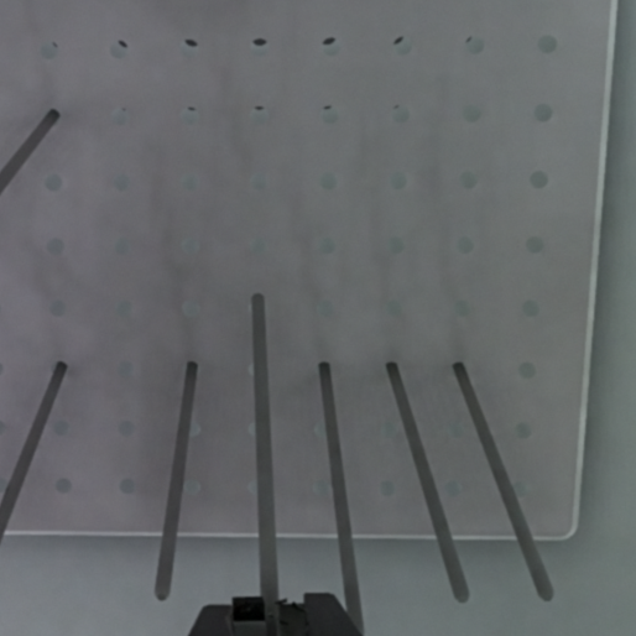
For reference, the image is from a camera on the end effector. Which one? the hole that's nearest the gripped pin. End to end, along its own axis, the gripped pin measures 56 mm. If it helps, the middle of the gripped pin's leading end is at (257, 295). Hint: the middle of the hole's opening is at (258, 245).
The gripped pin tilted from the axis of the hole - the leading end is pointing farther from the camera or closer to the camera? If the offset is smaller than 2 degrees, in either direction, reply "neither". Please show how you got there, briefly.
Leading end at (257, 295)
30 mm back along its center line: (264, 476)
If it were straight, that would be at (257, 422)
The difference has a component of 57.6 px farther from the camera
At about 8.91 px/mm, that's 57.6 / 8.91 = 6.5 mm
Its rear end leans asin(6.5 / 30) = 13° that way, so its leading end points closer to the camera
Final answer: Closer
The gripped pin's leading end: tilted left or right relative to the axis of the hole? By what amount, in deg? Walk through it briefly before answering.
Leading end at (257, 295)
30 mm back along its center line: (264, 476)
If it were straight, that would be at (257, 422)
The difference has a component of 7.6 px right
At about 9.85 px/mm, that's 7.6 / 9.85 = 0.8 mm
Its rear end leans asin(0.8 / 30) = 2° that way, so its leading end points left
Final answer: Left, 2 degrees
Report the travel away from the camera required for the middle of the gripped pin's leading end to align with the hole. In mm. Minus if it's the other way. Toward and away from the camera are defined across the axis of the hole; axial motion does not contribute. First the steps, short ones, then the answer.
Leading end at (257, 295), hole at (258, 245)
Gap along the axis ≈ 16.2 mm
Pushed straight in, it lands at (257, 248)
Its miss has a component of 2.5 px farther from the camera
Scale that way ≈ 6.5 px/mm
Offset = 2.5 / 6.5 = 0.4 mm
Final answer: -0.4
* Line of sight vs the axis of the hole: 22 degrees
